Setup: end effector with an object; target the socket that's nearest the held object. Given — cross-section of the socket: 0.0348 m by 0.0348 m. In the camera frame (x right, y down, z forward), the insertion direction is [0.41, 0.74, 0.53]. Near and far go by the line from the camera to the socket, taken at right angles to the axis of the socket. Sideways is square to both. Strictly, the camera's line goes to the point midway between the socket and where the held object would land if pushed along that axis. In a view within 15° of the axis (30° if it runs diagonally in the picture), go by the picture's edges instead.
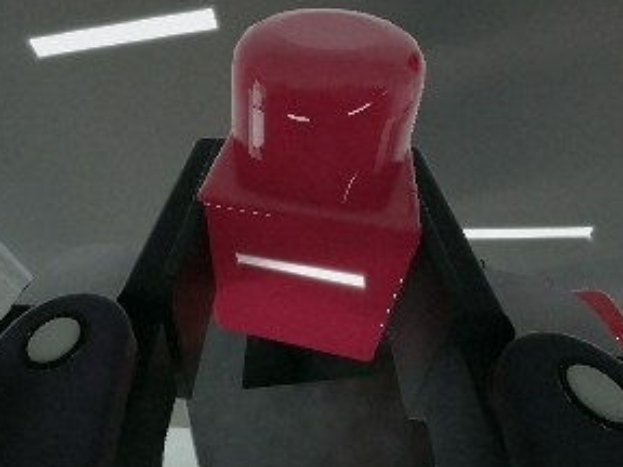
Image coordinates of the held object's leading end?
[302, 275]

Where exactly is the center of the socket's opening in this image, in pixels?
[304, 312]

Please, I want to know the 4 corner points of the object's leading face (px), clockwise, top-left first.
[252, 213], [372, 234], [372, 363], [214, 326]

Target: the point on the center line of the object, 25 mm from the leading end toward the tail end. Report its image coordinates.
[310, 198]

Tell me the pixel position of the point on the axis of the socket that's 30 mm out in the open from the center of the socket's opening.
[259, 247]

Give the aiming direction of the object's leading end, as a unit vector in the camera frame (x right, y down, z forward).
[0.00, 0.79, 0.62]

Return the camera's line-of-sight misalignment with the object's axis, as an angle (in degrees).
33

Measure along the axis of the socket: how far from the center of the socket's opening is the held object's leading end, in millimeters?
22 mm

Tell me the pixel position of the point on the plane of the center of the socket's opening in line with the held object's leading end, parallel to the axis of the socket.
[332, 322]

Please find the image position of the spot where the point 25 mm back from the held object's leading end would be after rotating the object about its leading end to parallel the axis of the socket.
[255, 202]

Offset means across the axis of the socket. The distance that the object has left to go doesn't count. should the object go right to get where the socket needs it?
no

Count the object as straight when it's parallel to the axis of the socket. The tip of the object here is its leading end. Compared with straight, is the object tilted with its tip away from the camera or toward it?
It's tilted with its tip away from the camera.

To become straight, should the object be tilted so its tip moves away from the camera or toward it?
It should be tilted so its tip moves toward the camera.

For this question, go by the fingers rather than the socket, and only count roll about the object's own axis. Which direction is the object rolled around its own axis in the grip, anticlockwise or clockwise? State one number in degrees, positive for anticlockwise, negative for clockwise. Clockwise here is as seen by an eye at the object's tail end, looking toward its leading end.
-8

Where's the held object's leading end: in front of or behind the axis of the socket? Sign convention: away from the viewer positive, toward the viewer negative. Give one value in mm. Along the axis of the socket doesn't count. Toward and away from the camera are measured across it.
-7

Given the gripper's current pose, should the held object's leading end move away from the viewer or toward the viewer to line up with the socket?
Away

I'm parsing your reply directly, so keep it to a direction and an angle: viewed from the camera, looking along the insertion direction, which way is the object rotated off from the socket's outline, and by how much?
clockwise 9°

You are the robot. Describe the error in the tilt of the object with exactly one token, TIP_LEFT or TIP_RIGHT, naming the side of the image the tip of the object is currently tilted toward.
TIP_LEFT

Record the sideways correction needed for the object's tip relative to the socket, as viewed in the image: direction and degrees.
Right, 21°

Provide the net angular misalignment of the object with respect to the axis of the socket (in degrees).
25
